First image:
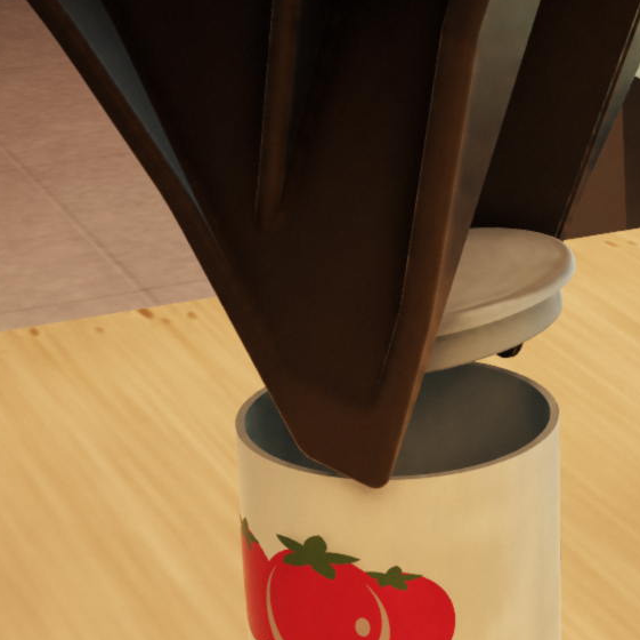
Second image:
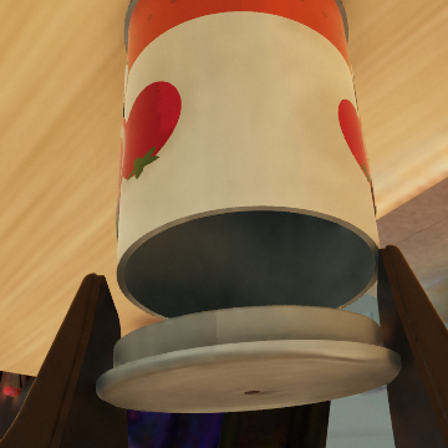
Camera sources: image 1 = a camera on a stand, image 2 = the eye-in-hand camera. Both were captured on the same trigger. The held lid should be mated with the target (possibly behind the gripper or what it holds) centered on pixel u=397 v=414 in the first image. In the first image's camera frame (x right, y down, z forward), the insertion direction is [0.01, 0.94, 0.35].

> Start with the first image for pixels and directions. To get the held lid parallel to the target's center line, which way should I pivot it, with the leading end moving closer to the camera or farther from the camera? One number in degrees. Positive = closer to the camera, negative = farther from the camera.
-3

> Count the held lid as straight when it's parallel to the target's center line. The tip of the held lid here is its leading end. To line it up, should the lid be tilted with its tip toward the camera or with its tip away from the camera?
Tilt it 3° with its tip away from the camera.

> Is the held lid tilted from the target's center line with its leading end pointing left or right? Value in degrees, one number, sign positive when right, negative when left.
8

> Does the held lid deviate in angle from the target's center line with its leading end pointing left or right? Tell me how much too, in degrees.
Right, 8°

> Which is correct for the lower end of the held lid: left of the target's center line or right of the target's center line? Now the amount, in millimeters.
Right, 2 mm

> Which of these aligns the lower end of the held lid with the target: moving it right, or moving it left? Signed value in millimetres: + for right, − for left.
-2
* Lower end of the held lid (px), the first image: (412, 328)
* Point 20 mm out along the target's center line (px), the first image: (392, 275)
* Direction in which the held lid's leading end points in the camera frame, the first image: [0.15, 0.94, 0.31]
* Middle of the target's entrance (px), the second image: (251, 279)
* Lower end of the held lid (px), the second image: (249, 344)
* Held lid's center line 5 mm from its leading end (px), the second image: (251, 375)
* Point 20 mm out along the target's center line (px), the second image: (258, 393)
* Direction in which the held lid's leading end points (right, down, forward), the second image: [-0.09, -0.94, 0.33]
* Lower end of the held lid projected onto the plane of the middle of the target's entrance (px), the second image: (245, 273)
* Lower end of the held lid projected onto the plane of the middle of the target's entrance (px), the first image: (415, 414)
